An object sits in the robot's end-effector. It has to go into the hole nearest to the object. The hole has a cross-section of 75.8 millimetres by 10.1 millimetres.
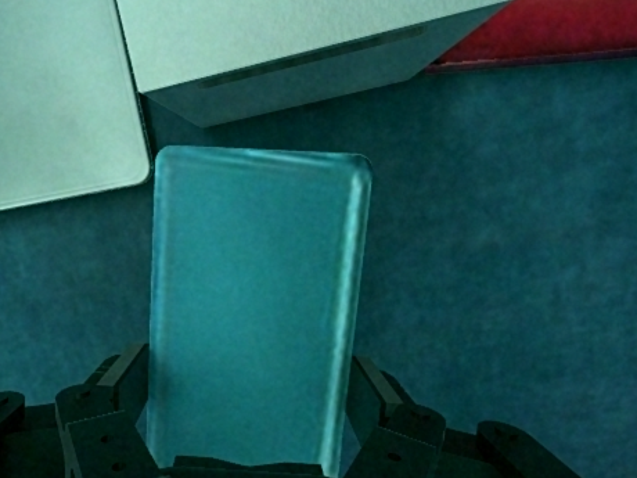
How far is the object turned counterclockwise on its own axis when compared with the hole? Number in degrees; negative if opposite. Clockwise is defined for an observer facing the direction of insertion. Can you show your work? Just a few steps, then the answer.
Across its leading end, its midline runs from (162, 145) to (362, 150)
Matched to the hole, that would run from (164, 146) to (363, 150)
So it's rolled about 5° clockwise
Answer: -5
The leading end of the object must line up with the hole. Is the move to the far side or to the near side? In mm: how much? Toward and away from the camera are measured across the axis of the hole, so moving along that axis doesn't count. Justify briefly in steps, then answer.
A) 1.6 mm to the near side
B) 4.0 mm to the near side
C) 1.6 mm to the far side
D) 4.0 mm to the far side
Leading end at (261, 148), hole at (308, 58)
Gap along the axis ≈ 24.9 mm
Pushed straight in, it lands at (246, 71)
Its miss has a component of 3.4 px to the near side
Scale that way ≈ 0.85 px/mm
Offset = 3.4 / 0.85 = 4.0 mm
Answer: D
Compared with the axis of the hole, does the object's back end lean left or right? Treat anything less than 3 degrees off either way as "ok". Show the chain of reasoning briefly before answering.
Leading end at (261, 148)
50 mm back along its center line: (256, 291)
If it were straight, that would be at (289, 289)
The difference has a component of 32.2 px left
At about 2.79 px/mm, that's 32.2 / 2.79 = 11.5 mm
Its back end leans asin(11.5 / 50) = 13° that way, so its leading end points right
Answer: Left
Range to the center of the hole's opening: 14.2 cm
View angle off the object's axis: 86 degrees
